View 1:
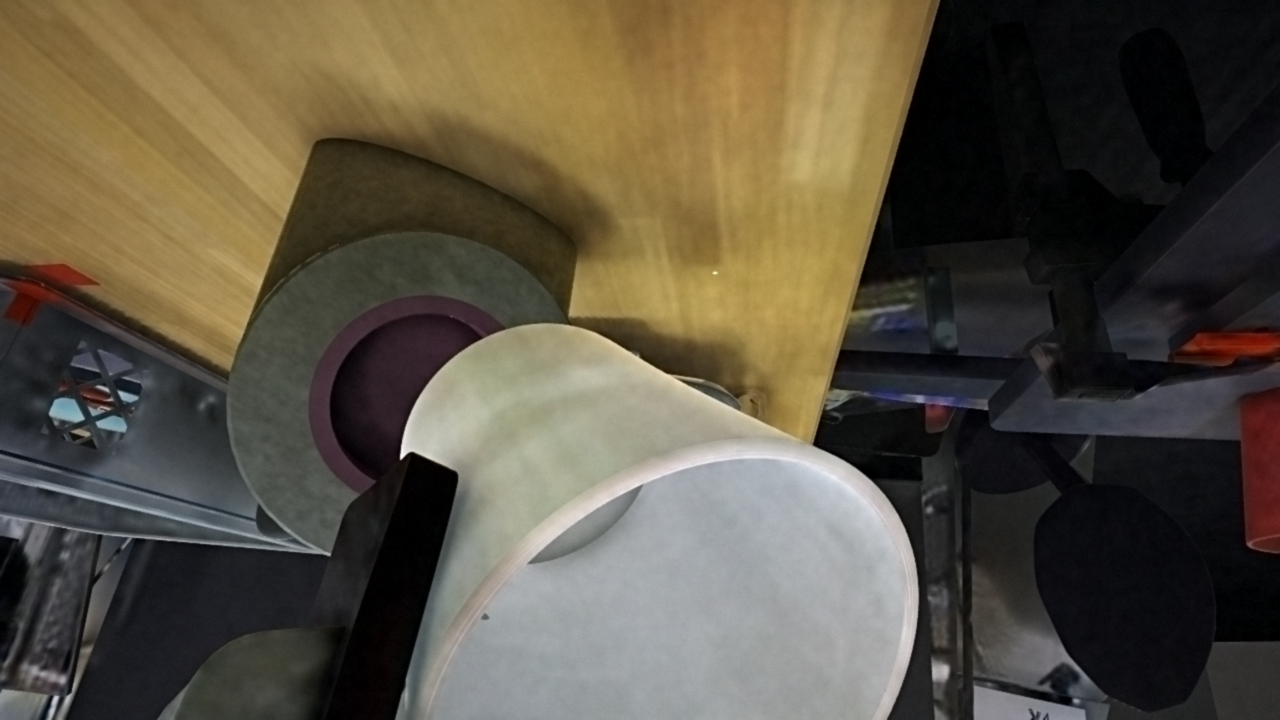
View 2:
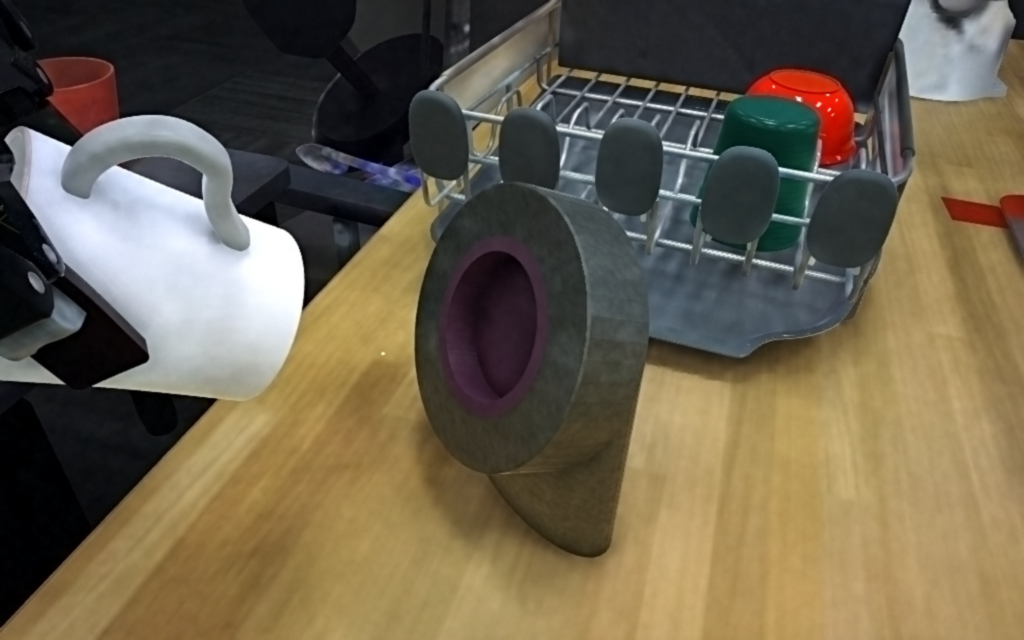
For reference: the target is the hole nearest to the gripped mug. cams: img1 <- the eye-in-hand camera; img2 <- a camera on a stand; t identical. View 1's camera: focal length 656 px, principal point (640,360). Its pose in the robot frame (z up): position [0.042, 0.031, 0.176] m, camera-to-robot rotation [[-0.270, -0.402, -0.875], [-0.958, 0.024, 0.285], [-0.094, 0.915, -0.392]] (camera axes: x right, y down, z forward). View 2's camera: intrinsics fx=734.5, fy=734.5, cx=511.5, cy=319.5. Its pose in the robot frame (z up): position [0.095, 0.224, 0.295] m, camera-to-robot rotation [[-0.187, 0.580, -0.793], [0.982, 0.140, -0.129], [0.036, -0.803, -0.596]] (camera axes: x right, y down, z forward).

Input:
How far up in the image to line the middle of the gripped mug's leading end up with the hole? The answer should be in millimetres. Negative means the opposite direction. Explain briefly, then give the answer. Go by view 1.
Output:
Leading end at (539,450), hole at (428,403)
Gap along the axis ≈ 96.9 mm
Pushed straight in, it lands at (448,387)
Its miss has a component of 14.1 px up in the image
Scale that way ≈ 2.67 px/mm
Offset = 14.1 / 2.67 = 5.3 mm
Answer: -5.3
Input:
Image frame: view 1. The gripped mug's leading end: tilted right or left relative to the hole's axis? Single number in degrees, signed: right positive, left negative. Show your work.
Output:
Leading end at (539,450)
50 mm back along its center line: (609,562)
If it were straight, that would be at (638,519)
The difference has a component of 27.3 px left
At about 5.2 px/mm, that's 27.3 / 5.2 = 5.2 mm
Its rear end leans asin(5.2 / 50) = 6° that way, so its leading end points right
Answer: 6
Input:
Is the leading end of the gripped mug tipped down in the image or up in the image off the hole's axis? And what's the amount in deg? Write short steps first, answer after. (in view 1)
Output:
Leading end at (539,450)
50 mm back along its center line: (609,562)
If it were straight, that would be at (638,519)
The difference has a component of 38.2 px down in the image
At about 5.43 px/mm, that's 38.2 / 5.43 = 7.0 mm
Its rear end leans asin(7.0 / 50) = 8° that way, so its leading end points up in the image
Answer: Up, 8°
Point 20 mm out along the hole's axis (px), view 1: (440,413)
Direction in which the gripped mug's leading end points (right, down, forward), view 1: [-0.38, -0.27, 0.89]
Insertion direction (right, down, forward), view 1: [-0.48, -0.12, 0.87]
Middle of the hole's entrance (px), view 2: (488,325)
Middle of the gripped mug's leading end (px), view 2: (257,313)
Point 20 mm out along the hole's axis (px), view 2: (449,321)
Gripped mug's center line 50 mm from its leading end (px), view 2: (109,280)
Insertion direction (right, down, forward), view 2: [0.79, 0.09, 0.61]
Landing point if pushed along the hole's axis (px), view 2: (476,334)
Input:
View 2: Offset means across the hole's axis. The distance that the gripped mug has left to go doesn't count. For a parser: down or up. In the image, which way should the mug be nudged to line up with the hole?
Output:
up
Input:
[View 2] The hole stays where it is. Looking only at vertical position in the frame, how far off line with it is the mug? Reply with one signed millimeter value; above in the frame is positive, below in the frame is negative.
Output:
-4.1 mm
